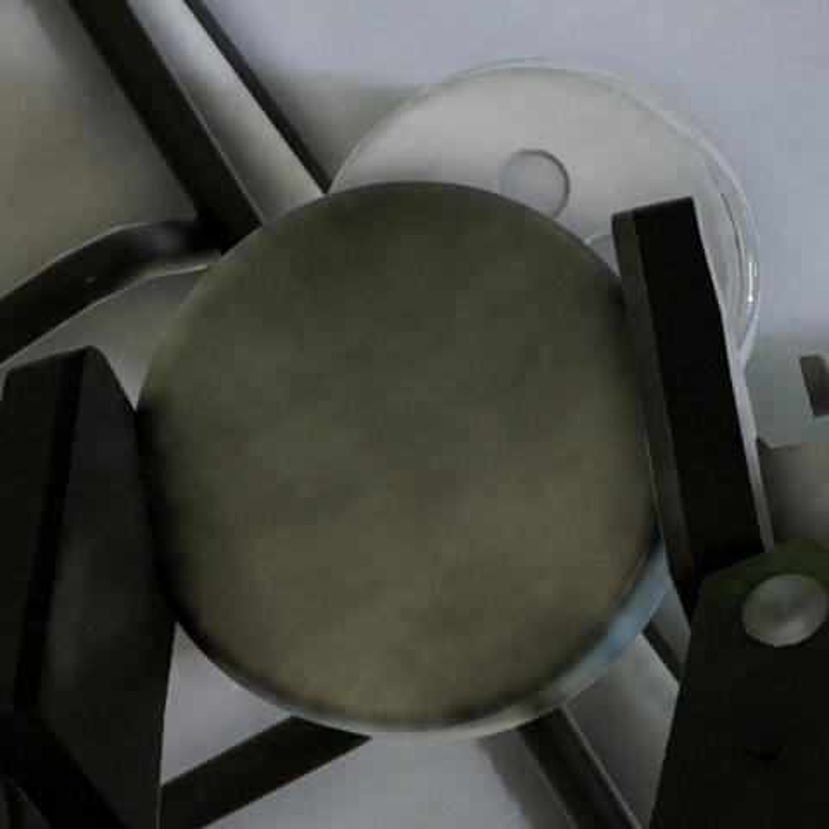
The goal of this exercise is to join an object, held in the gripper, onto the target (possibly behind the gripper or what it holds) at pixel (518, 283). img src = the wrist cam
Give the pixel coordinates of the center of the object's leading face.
[429, 476]
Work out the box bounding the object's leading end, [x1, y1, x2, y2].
[182, 225, 693, 742]
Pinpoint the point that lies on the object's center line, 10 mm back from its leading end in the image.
[402, 454]
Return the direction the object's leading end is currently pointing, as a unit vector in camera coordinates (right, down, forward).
[0.25, 0.24, 0.94]
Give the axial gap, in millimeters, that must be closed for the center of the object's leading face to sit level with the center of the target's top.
Unclear from nearly end-on: about 1 to 21 mm. A look from the side would help.
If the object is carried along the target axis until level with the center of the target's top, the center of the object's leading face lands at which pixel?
[445, 464]
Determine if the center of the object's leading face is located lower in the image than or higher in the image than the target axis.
Lower
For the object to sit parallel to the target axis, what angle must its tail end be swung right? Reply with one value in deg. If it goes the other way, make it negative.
4
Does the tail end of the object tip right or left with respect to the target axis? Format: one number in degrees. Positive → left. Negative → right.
4
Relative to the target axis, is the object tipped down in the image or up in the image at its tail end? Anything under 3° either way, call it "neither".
Up
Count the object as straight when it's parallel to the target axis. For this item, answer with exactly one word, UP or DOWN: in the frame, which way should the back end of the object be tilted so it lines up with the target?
DOWN
